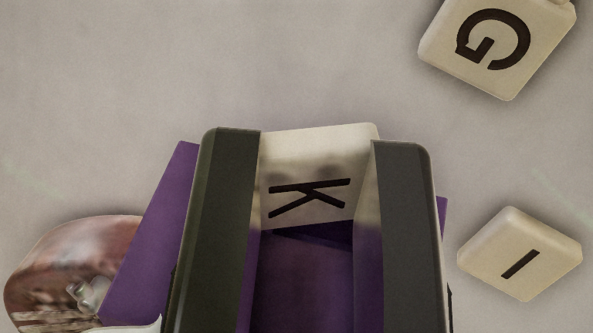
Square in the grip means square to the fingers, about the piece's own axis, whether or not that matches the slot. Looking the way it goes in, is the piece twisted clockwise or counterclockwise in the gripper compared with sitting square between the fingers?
It's twisted counterclockwise in the gripper.
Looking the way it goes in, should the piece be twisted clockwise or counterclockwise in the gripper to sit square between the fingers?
It should be twisted clockwise in the gripper.
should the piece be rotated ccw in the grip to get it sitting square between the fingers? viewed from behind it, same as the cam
no
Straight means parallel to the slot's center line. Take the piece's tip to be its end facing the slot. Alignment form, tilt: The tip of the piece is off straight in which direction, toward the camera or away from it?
The tip is off straight by 3° away from the camera.
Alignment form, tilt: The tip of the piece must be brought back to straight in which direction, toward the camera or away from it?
The tip must be brought back 3° toward the camera.
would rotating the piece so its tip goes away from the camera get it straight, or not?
no
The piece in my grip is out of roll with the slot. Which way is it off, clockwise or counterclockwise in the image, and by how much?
Counterclockwise, by 23°.
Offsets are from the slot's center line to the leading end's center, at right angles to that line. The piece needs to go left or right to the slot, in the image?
Right
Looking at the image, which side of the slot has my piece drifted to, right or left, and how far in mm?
Left, 5 mm
